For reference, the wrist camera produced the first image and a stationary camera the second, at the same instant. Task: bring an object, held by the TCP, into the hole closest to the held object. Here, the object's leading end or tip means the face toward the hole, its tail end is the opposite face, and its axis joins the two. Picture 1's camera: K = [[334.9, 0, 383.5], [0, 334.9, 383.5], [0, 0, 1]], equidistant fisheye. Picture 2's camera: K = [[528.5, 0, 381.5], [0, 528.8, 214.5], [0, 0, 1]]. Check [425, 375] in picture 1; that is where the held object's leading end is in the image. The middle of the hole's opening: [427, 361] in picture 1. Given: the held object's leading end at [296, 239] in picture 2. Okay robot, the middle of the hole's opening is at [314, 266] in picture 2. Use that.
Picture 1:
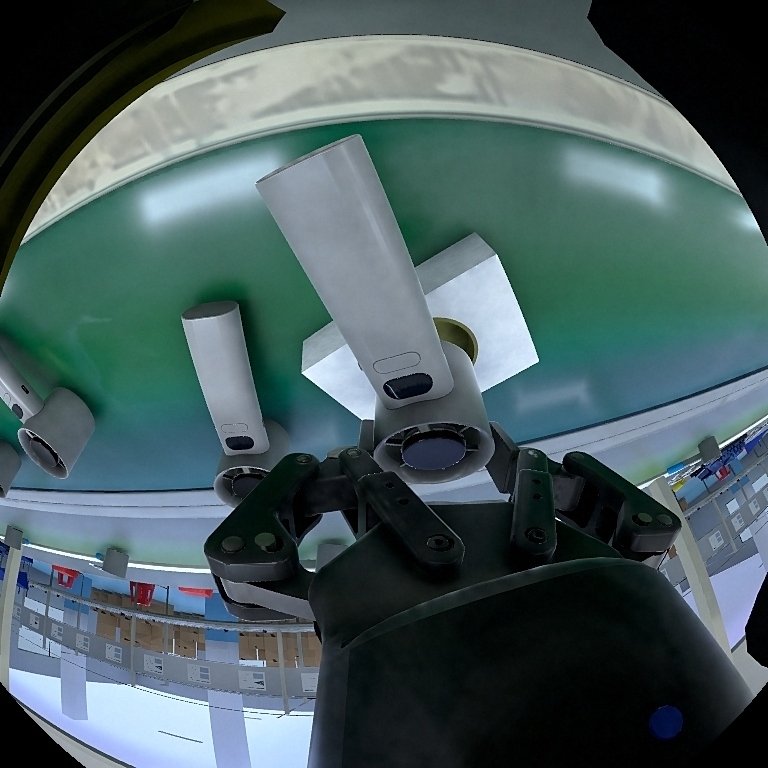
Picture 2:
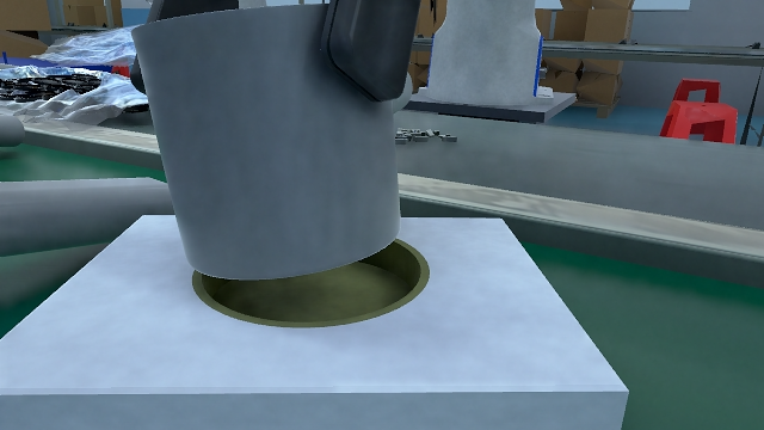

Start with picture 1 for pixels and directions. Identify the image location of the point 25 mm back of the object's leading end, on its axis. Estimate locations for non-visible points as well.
[429, 409]
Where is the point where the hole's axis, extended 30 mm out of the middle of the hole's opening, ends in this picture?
[440, 400]
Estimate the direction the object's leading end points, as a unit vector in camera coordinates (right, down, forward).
[0.00, -0.73, 0.68]
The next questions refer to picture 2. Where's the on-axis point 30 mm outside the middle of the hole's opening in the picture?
[311, 156]
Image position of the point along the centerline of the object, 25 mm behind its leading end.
[282, 144]
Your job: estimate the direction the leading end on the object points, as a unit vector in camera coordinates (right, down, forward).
[0.10, 0.96, 0.27]
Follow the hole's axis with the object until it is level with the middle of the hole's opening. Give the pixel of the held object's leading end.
[297, 267]
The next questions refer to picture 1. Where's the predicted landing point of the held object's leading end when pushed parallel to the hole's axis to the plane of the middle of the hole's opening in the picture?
[422, 365]
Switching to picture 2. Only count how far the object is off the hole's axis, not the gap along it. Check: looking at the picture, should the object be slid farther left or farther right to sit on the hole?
Farther right
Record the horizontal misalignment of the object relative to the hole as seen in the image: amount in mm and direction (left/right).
4.3 mm left
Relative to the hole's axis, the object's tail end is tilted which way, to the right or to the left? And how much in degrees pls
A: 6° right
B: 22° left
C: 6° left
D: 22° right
C
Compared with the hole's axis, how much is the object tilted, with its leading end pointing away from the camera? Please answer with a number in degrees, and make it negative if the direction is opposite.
-5
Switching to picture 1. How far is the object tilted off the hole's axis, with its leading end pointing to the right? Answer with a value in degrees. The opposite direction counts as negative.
8
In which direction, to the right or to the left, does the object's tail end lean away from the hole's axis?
Left
